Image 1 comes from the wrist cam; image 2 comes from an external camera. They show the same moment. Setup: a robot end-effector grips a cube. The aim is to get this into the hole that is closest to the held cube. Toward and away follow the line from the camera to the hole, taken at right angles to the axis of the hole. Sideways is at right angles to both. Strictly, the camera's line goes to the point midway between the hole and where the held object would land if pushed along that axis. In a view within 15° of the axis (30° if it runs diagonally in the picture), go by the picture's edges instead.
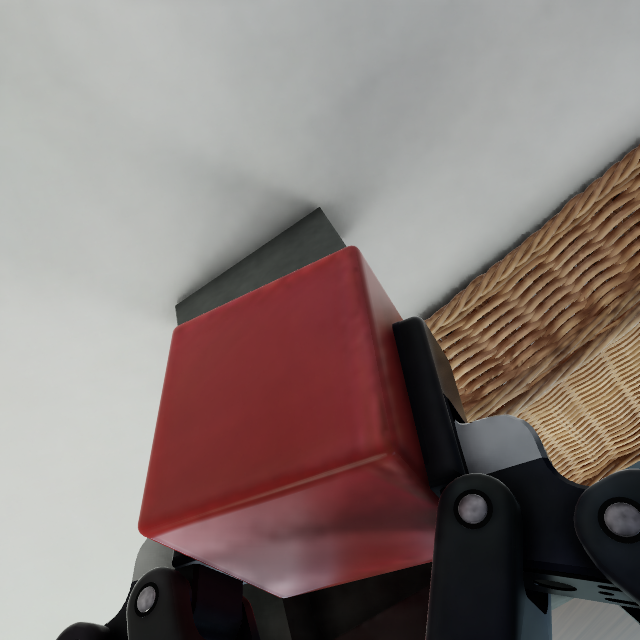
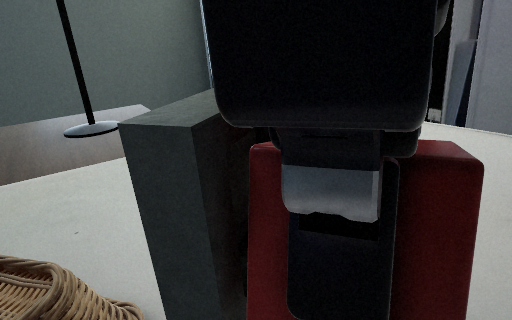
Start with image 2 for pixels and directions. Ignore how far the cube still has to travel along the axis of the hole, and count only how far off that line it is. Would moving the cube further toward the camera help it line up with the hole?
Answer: No
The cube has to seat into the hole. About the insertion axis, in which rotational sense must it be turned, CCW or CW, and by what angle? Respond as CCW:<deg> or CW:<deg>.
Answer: CCW:14.7
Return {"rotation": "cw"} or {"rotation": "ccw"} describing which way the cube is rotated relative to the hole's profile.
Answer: {"rotation": "cw"}
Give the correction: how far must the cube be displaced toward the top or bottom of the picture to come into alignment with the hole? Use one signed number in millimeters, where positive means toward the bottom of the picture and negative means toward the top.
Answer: -6.7 mm
